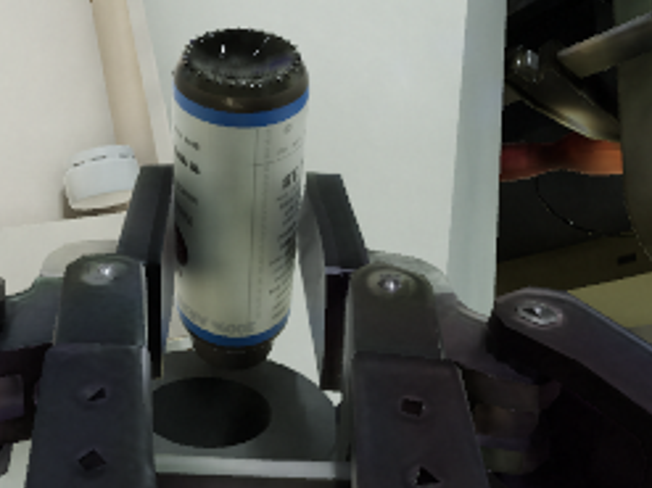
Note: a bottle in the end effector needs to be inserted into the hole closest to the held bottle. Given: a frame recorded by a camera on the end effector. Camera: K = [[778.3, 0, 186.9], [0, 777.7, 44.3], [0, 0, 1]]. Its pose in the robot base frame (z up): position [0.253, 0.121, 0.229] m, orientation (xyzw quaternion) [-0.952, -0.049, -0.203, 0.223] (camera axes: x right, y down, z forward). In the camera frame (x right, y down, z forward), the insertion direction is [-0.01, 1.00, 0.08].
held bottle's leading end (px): [232, 334]
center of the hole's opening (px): [206, 409]
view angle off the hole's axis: 61°
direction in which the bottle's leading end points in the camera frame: [0.00, 0.87, 0.49]
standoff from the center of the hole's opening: 7.3 mm
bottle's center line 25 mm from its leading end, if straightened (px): [234, 221]
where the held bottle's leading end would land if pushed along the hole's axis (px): [231, 367]
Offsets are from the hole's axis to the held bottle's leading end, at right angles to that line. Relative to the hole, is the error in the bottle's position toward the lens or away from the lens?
Away from the lens
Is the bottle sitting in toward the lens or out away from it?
out
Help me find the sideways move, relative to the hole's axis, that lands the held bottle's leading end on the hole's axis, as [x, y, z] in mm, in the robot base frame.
[-11.3, -8.7, 11.0]
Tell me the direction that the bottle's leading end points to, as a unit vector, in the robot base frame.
[0.34, -0.56, -0.75]
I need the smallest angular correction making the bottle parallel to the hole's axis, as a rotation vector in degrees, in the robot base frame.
[-22, 1, -11]
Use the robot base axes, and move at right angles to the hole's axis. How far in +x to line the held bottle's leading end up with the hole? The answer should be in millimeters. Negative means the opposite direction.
-11.3
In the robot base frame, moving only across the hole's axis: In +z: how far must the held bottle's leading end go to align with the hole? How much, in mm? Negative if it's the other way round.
11.0
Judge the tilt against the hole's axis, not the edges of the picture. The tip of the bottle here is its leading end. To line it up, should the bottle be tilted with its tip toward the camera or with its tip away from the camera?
Tilt it 25° with its tip toward the camera.
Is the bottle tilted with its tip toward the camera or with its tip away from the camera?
It's tilted 25° with its tip away from the camera.
